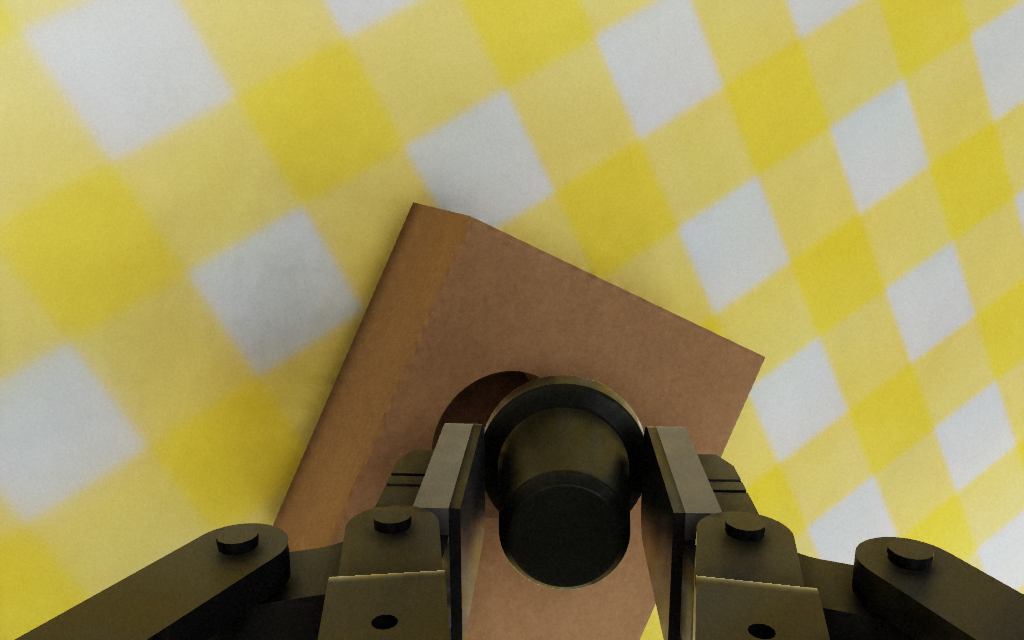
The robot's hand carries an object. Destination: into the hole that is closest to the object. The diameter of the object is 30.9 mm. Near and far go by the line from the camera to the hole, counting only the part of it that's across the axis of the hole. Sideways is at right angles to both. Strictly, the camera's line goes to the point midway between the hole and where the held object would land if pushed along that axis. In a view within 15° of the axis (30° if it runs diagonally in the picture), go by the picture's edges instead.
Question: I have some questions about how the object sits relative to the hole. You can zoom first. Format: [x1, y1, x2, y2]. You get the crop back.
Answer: [340, 150, 750, 560]
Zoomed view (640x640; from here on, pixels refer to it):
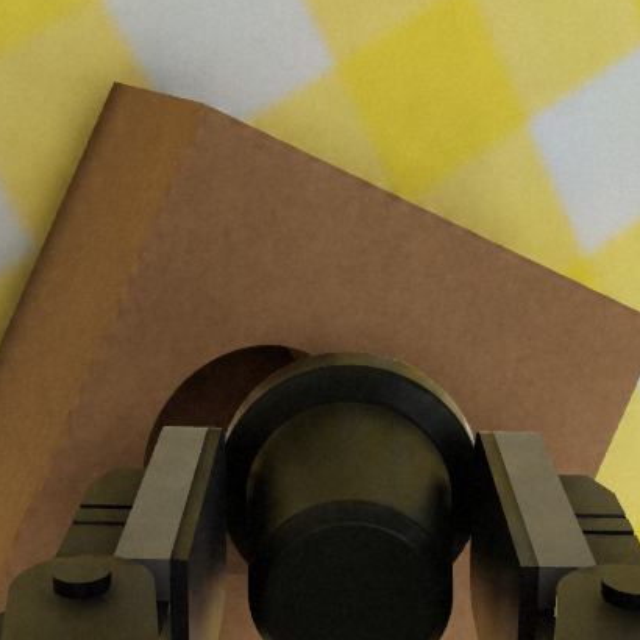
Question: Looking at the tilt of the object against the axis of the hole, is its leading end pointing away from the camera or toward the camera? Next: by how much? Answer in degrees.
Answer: away, 19°
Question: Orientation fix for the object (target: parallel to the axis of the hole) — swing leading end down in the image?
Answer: yes
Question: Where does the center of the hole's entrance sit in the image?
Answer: (257, 461)
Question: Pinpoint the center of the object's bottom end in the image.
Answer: (348, 469)
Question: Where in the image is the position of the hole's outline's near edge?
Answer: (171, 395)
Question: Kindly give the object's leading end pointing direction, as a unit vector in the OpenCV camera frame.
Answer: [0.05, -0.25, 0.97]
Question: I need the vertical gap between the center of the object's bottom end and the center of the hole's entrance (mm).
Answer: 18.8 mm
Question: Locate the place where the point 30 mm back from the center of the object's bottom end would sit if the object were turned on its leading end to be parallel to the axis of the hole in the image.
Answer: (480, 565)
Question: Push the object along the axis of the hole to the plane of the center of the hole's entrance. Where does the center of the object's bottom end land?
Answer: (286, 423)
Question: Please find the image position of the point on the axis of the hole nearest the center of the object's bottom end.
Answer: (317, 510)
